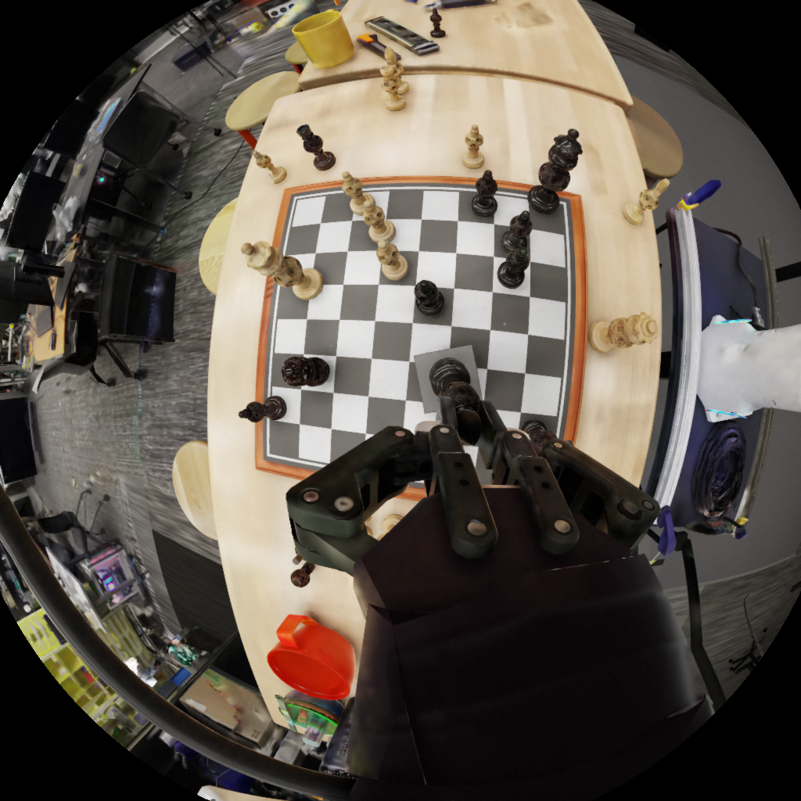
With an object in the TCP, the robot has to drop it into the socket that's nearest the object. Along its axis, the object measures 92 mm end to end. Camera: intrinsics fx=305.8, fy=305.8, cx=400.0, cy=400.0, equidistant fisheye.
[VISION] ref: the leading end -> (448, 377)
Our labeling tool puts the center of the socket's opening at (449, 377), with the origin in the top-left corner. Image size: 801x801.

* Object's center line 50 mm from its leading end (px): (459, 407)
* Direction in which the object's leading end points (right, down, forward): [0.02, -0.42, 0.91]
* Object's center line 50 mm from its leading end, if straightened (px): (448, 378)
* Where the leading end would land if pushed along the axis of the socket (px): (449, 377)

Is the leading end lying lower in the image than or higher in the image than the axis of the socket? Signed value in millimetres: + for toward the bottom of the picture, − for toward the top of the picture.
-0.5

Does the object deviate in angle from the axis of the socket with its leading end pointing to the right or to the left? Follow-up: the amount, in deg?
Left, 8°

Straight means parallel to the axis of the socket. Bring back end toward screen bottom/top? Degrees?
Toward screen top, 20°
